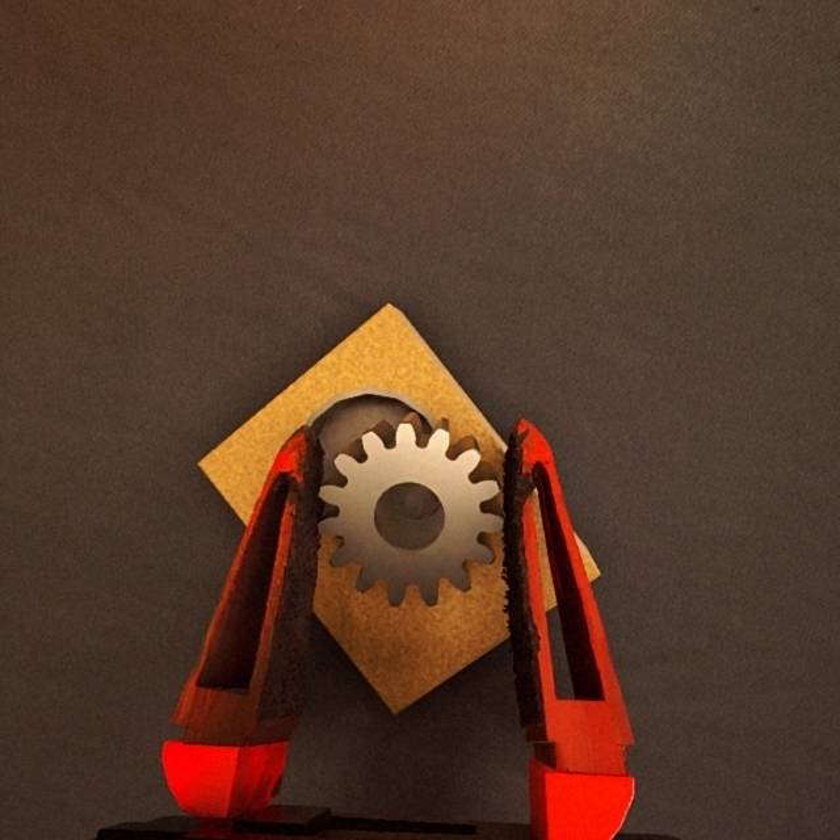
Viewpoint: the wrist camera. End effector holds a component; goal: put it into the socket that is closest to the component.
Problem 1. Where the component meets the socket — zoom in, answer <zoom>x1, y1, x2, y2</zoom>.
<zoom>240, 340, 670, 770</zoom>
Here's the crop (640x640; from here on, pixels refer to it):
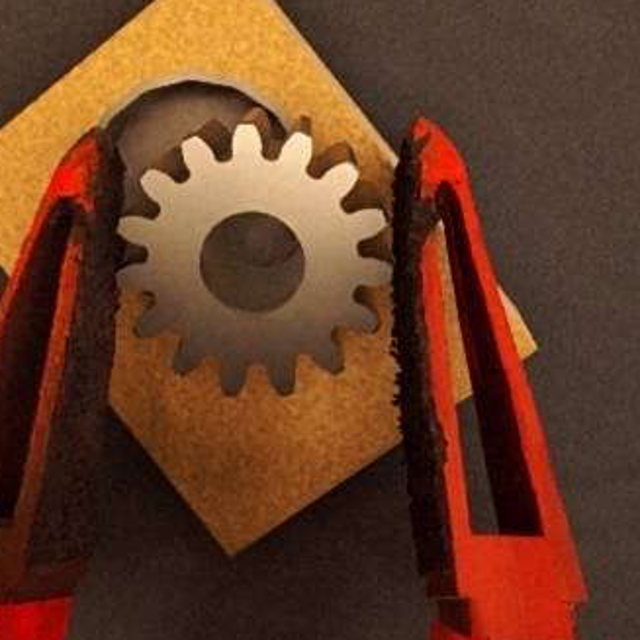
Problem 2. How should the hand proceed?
Swing the component's back end 3.8 degrees to the left, pivoting on its leading end. Move the component 14.7 mm to the left and 3.7 mm toward the top of the picture. Then slide it straight in.
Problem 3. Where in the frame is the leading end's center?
(263,225)
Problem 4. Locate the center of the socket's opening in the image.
(195,191)
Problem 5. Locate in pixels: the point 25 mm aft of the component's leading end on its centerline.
(252,262)
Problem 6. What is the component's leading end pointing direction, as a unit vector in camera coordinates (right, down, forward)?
[0.06, -0.09, 0.99]
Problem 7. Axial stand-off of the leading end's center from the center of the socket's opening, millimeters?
10.9 mm
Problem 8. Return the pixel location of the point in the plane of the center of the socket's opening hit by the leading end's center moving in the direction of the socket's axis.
(270,212)
